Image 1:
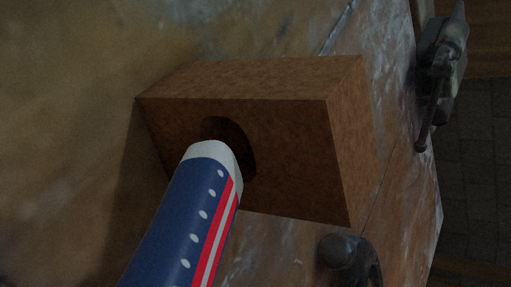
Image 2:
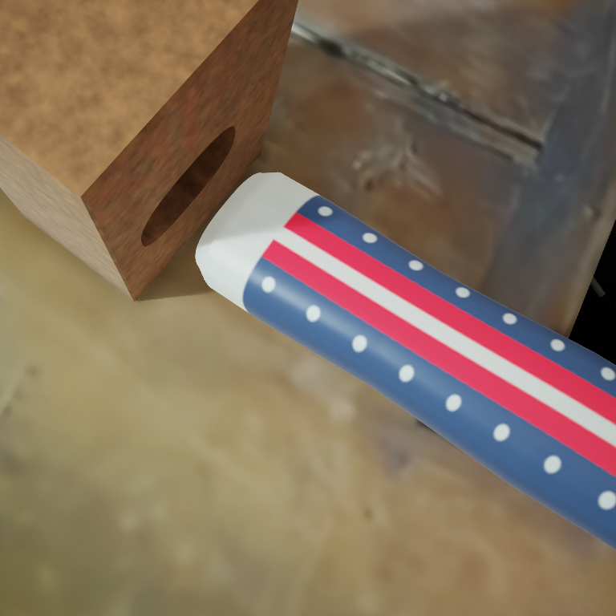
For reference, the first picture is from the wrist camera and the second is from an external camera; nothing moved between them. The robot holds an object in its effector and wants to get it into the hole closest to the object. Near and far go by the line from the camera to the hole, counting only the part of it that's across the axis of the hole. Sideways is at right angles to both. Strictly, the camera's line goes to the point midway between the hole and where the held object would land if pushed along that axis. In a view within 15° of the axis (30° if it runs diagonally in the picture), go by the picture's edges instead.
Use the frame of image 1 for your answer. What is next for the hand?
Swing the object's back end 13° left and 16° farther from the camera, pivoting on its leading end. Move the object 3.5 mm farther from the camera. Then push it straight in.
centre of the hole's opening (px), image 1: x=227, y=150
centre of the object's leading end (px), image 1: x=217, y=165
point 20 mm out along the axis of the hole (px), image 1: x=202, y=176
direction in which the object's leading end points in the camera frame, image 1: [0.17, -0.53, 0.83]
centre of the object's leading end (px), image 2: x=229, y=220
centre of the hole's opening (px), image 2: x=189, y=187
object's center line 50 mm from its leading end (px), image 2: x=410, y=334
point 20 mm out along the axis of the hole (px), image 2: x=255, y=239
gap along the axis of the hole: 12.8 mm
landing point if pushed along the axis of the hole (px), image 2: x=186, y=186
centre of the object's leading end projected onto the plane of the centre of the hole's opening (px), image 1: x=233, y=148
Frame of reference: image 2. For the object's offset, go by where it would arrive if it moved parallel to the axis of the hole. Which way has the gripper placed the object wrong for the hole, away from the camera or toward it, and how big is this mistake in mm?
Toward the camera, 3.7 mm.
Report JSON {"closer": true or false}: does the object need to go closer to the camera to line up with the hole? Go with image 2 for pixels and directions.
{"closer": false}
